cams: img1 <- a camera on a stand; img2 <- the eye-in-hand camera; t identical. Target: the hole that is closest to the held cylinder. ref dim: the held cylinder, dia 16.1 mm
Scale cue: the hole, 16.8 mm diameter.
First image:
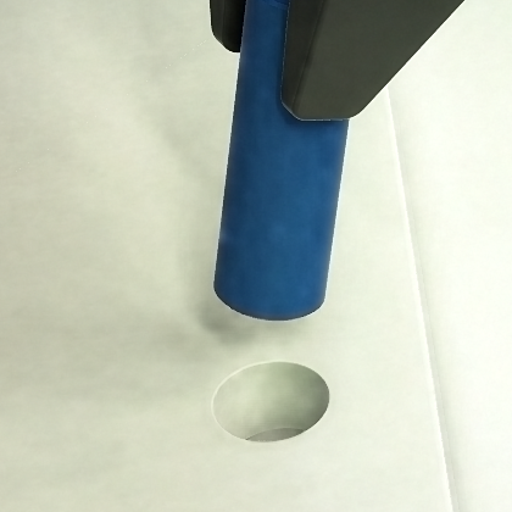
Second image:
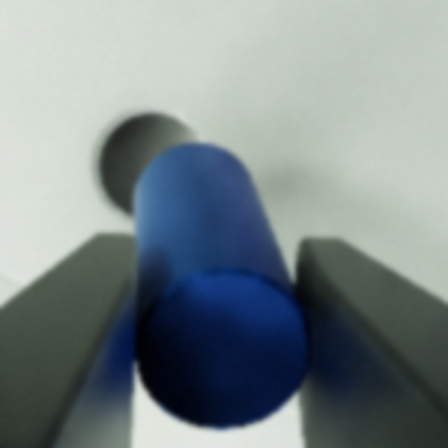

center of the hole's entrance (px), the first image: (270, 400)
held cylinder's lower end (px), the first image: (269, 292)
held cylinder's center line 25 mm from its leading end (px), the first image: (288, 140)
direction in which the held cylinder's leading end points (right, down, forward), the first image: [-0.14, 0.86, 0.49]
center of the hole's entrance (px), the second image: (150, 165)
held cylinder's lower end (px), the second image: (195, 200)
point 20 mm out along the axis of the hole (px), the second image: (145, 162)
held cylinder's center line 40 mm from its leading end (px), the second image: (217, 315)
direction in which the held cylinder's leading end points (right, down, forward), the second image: [-0.05, -0.27, 0.96]
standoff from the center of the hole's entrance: 13.7 mm
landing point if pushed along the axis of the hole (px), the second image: (193, 199)
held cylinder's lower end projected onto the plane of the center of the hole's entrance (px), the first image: (279, 362)
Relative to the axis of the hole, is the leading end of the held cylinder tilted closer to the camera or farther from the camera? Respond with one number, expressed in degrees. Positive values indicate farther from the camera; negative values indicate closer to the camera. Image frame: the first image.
-9
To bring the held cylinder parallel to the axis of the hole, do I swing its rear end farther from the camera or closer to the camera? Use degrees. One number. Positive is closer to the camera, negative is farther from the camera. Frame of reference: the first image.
9
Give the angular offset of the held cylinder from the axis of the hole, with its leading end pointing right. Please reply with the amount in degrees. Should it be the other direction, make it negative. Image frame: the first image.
-13
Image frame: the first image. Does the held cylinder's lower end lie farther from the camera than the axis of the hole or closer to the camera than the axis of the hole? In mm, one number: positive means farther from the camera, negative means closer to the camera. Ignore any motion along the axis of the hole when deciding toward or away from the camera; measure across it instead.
7.7
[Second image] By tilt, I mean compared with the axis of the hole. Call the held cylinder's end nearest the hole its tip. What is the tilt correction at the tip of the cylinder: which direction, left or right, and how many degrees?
Right, 2°
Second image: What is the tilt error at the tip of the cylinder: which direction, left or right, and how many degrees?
Left, 2°
